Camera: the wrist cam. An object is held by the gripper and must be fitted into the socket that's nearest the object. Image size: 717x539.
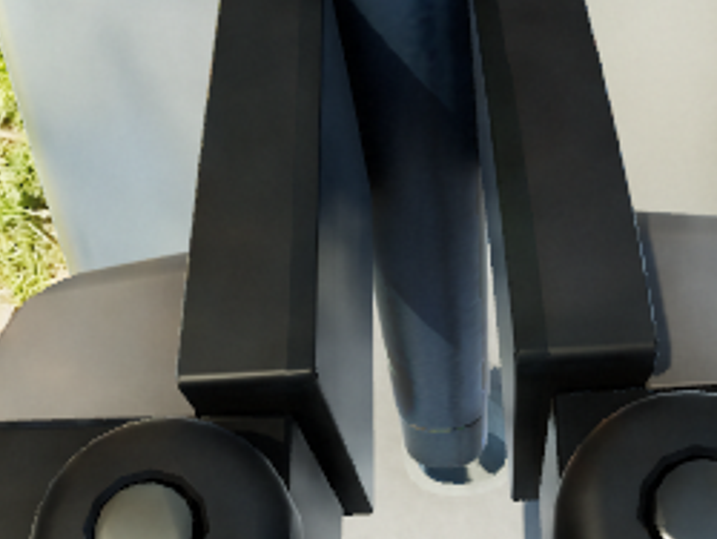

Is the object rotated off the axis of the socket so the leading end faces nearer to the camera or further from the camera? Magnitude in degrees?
nearer, 4°

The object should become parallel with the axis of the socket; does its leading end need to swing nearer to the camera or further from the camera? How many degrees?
further, 4°

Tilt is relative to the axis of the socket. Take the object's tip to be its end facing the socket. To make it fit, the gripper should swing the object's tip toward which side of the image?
Right

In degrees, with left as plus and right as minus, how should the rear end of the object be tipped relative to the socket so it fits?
+4°

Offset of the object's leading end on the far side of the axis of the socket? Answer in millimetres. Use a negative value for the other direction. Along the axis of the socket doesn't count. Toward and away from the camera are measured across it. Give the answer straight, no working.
0

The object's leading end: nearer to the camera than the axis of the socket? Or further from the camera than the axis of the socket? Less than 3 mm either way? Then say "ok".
ok

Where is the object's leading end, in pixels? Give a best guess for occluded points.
x=445, y=433

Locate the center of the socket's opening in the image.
x=461, y=439

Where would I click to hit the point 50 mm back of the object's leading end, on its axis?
x=418, y=163

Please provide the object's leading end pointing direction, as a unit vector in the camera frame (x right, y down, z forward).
[0.17, 0.51, 0.84]

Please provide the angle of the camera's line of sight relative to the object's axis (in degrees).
27°

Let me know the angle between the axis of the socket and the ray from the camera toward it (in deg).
22°

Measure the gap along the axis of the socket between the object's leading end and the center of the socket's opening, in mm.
3 mm

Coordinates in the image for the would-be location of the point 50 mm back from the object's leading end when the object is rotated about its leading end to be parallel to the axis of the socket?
x=382, y=200

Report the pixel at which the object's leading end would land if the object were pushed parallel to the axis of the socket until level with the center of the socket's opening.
x=448, y=442
